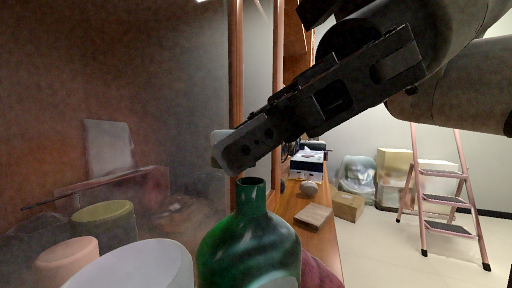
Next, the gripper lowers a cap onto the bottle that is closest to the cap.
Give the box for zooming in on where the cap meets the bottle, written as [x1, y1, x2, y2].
[170, 110, 280, 220]
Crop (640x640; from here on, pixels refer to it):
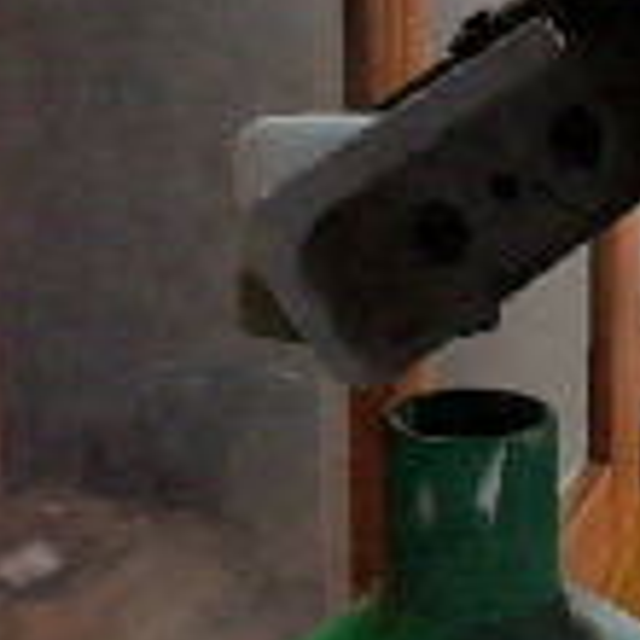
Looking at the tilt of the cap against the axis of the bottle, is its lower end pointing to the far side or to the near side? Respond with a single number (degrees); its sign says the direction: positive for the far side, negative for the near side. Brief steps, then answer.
If it were straight, the cap would be seen about 76° from end-on
It's seen about 81° from end-on
Its upper end leans 81 - 76 = 5° to the far side, so its lower end points to the near side
=> -5
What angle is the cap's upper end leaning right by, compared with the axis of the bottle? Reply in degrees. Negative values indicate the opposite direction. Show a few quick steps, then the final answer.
Lower end at (370, 322)
20 mm back along its center line: (371, 154)
If it were straight, that would be at (368, 154)
The difference has a component of 1.9 px right
At about 8.56 px/mm, that's 1.9 / 8.56 = 0.2 mm
Its upper end leans asin(0.2 / 20) = 1° that way, so its lower end points left
=> 1
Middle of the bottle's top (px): (469, 414)
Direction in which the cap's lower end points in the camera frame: [-0.01, 1.00, 0.03]
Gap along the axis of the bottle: 12.5 mm
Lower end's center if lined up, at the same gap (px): (469, 315)
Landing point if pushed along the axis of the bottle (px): (372, 423)
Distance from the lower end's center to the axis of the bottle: 12.2 mm
